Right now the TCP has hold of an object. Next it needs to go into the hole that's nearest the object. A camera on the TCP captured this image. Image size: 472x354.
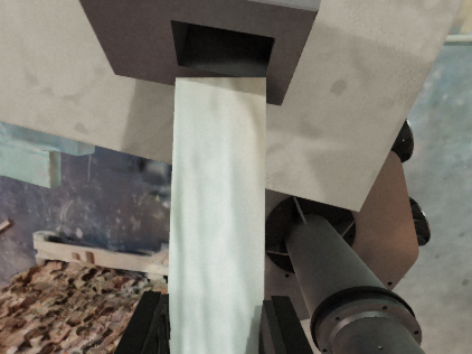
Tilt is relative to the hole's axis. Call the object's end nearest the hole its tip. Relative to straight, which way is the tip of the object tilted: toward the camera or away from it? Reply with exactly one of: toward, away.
toward
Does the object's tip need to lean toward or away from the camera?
It needs to lean away from the camera.
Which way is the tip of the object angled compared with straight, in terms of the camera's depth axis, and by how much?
Toward the camera, 2°
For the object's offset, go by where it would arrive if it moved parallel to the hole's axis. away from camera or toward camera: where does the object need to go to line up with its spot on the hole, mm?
toward camera, 16.0 mm
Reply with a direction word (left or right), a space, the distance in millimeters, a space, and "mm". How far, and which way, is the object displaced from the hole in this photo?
right 3.4 mm
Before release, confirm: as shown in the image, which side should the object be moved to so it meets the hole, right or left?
Left
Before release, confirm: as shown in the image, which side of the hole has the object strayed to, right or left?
Right
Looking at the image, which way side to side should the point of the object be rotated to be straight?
Right
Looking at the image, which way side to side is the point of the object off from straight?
Left
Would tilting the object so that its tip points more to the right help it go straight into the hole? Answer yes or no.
yes
